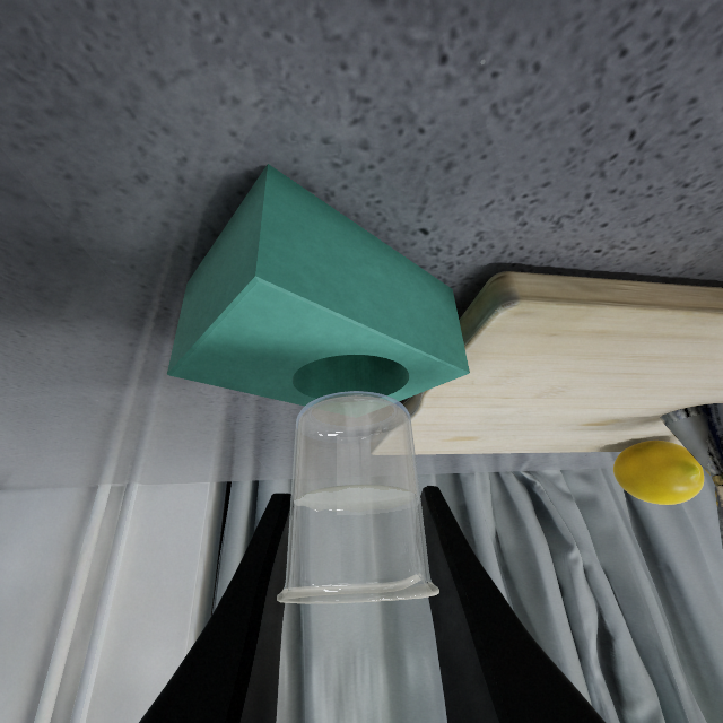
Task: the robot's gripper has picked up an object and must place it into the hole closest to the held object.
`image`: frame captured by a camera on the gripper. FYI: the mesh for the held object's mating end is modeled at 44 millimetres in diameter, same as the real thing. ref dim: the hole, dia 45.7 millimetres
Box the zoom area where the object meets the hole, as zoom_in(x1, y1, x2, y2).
zoom_in(130, 280, 500, 650)
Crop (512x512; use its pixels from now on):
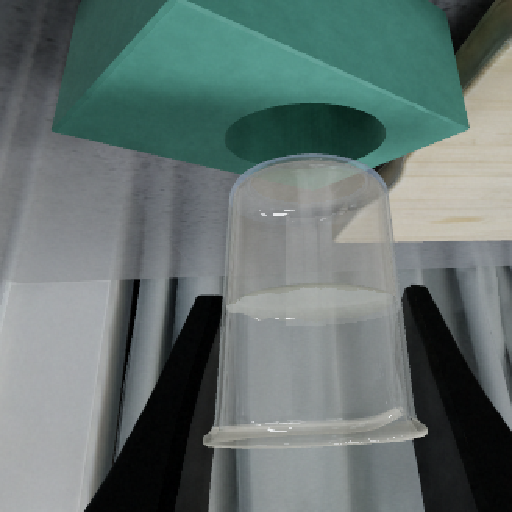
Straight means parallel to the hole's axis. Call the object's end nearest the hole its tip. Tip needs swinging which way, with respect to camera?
Toward the camera.
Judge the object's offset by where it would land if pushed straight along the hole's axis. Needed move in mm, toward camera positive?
4.8 mm
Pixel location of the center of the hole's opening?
(305, 140)
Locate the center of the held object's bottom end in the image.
(308, 181)
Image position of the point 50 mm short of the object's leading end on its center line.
(314, 383)
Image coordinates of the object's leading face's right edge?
(378, 179)
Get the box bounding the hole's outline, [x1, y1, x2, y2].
[224, 103, 386, 168]
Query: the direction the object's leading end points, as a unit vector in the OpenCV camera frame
[-0.04, -0.85, 0.52]
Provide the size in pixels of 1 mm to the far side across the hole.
1.4
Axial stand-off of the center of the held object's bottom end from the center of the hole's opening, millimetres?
10.6 mm
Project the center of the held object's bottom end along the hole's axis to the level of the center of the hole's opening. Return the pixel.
(307, 147)
